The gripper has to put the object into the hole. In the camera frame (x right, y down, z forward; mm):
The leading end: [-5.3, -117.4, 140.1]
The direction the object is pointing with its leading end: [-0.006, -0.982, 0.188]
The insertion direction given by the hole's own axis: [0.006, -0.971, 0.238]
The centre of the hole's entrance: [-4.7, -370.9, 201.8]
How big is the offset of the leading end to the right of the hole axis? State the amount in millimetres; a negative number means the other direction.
1.0
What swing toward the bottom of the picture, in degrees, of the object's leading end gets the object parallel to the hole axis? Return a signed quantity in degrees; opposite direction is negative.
3
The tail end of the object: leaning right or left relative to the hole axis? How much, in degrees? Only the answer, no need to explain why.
1° right
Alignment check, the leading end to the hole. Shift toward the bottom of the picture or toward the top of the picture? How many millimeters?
0.4 mm up
